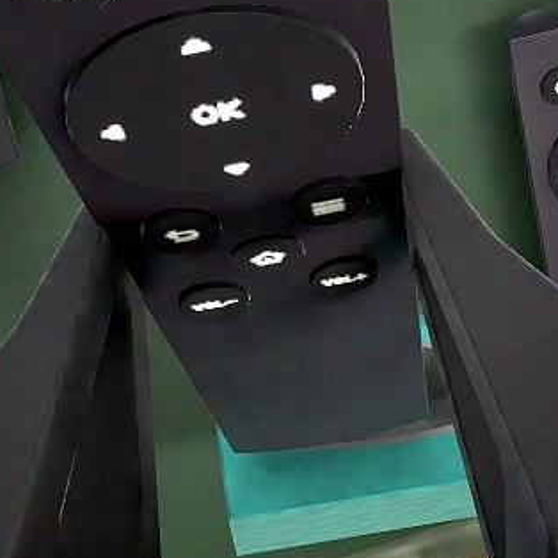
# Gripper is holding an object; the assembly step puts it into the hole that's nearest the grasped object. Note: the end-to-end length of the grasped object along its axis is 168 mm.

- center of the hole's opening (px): (383, 394)
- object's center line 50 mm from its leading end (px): (295, 313)
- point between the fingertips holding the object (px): (257, 182)
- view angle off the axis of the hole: 18.0°
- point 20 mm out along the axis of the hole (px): (390, 365)
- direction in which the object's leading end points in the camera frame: [0.14, 0.52, 0.84]
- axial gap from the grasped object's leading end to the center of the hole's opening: 12 mm
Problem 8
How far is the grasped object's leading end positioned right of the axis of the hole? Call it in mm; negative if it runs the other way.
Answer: -12
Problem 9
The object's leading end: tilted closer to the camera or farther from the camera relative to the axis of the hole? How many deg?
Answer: closer, 1.3°
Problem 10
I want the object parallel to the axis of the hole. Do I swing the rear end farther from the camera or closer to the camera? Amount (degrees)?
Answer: closer, 1.3°
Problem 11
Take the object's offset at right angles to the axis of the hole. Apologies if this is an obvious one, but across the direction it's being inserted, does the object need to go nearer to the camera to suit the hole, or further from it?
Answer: further
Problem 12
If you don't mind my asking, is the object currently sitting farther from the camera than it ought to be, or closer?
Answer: closer
